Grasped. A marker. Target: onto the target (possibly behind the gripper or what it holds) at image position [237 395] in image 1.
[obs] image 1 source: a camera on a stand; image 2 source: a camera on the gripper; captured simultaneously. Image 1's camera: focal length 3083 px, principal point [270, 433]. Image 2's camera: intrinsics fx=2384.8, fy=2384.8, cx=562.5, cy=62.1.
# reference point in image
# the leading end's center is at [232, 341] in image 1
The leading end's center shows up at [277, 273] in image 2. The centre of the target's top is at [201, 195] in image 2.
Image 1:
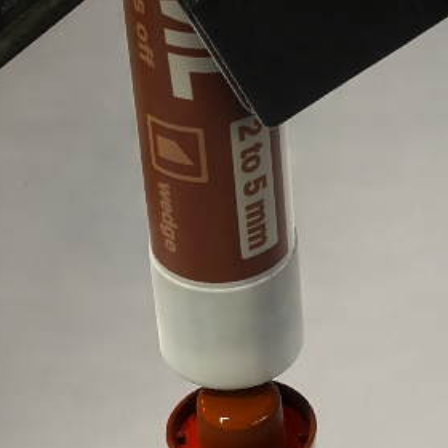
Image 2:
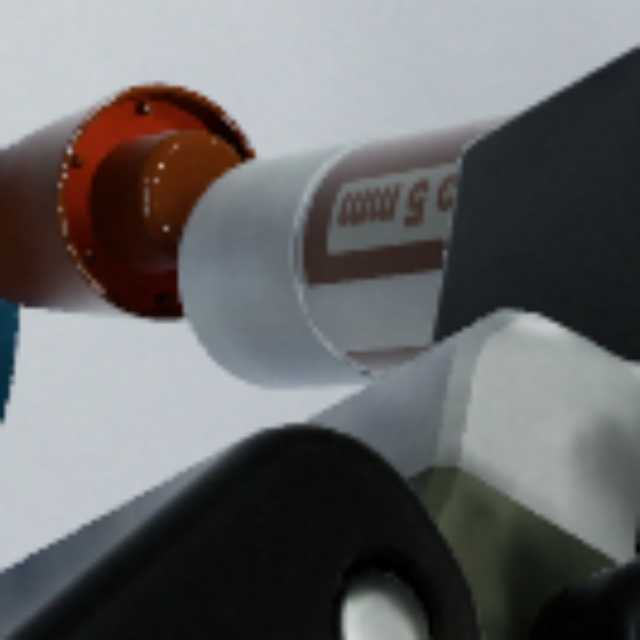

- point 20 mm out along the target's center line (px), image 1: [224, 271]
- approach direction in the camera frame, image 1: [0.07, 0.72, 0.69]
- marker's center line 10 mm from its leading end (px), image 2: [348, 264]
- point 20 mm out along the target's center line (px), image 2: [349, 168]
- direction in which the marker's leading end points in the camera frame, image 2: [-0.63, 0.14, 0.77]
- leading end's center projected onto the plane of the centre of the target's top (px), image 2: [267, 274]
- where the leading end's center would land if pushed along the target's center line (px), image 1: [233, 349]
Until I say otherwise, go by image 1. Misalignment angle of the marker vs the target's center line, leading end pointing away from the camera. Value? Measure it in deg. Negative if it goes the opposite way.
1
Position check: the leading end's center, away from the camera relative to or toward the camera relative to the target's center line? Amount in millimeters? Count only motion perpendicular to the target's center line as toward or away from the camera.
away, 8 mm
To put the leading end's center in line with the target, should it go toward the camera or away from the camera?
toward
